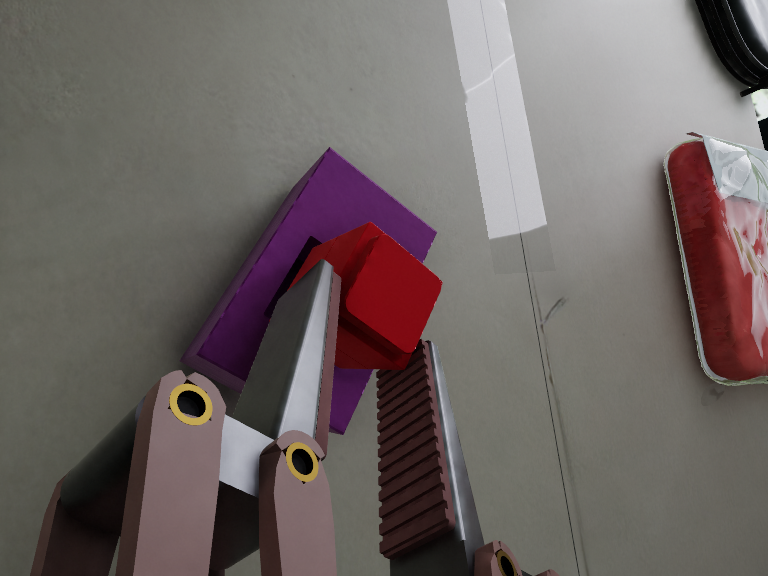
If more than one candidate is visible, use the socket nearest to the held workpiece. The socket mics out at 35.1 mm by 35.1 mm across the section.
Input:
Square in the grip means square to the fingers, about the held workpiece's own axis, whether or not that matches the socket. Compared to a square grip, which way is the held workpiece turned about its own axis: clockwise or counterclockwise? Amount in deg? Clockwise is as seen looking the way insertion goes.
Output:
0°

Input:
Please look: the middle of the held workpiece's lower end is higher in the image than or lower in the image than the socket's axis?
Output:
lower

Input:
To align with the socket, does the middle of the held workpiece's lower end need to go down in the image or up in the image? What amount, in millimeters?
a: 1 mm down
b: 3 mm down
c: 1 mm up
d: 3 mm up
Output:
d

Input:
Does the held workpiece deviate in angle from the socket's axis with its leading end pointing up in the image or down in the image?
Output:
up

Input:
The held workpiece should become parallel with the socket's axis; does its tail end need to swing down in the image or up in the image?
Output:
up

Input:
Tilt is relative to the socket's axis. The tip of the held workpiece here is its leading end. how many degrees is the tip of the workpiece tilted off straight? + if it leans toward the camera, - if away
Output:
+3°

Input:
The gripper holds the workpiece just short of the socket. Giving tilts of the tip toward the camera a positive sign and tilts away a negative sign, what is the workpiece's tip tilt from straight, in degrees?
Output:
+3°

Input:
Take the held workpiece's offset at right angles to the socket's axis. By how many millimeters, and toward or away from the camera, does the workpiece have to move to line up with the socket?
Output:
4 mm away from the camera.

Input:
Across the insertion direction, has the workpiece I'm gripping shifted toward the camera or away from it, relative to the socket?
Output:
It has shifted toward the camera.
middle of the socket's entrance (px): [327, 299]
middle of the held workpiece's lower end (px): [327, 308]
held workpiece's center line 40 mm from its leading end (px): [390, 294]
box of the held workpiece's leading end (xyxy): [268, 246, 377, 369]
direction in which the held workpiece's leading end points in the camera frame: [-0.56, 0.13, 0.82]
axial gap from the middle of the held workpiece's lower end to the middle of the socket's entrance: 5 mm
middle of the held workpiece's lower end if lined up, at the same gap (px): [332, 297]
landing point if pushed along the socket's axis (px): [322, 309]
